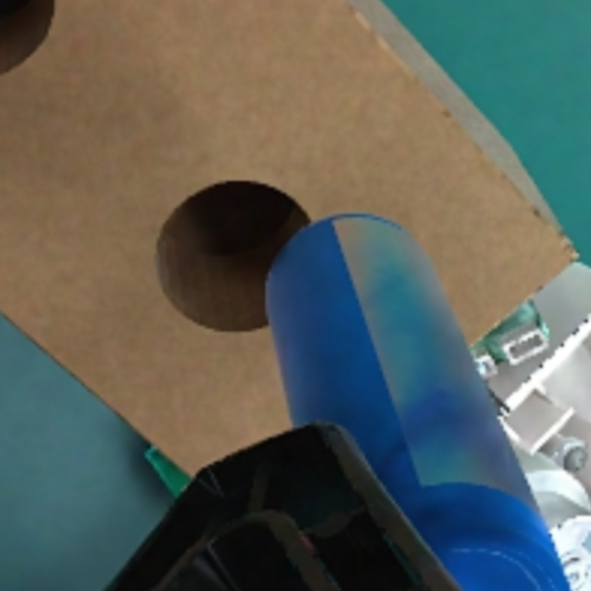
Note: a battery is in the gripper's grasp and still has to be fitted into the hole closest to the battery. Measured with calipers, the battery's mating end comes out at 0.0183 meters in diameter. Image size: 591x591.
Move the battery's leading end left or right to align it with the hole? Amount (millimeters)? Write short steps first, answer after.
Leading end at (348, 288), hole at (238, 258)
Gap along the axis ≈ 25.4 mm
Pushed straight in, it lands at (319, 200)
Its miss has a component of 93.4 px right
Scale that way ≈ 8.31 px/mm
Offset = 93.4 / 8.31 = 11.2 mm
So: left, 11.2 mm

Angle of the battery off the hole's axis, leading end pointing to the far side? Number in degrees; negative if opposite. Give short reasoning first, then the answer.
If it were straight, the battery would be seen about 26° from end-on
It's seen about 25° from end-on
Its back end leans 26 - 25 = 1° to the near side, so its leading end points to the far side
So: 1

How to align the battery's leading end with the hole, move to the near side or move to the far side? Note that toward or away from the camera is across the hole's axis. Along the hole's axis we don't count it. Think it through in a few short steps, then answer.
Leading end at (348, 288), hole at (238, 258)
Gap along the axis ≈ 25.4 mm
Pushed straight in, it lands at (319, 200)
Its miss has a component of 35.0 px to the near side
Scale that way ≈ 7.65 px/mm
Offset = 35.0 / 7.65 = 4.6 mm
So: far side
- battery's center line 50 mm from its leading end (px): (429, 536)
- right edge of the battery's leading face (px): (431, 267)
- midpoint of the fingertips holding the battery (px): (356, 560)
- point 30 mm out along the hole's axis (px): (261, 371)
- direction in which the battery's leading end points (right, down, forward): [-0.15, -0.46, 0.88]
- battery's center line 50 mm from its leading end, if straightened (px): (432, 540)
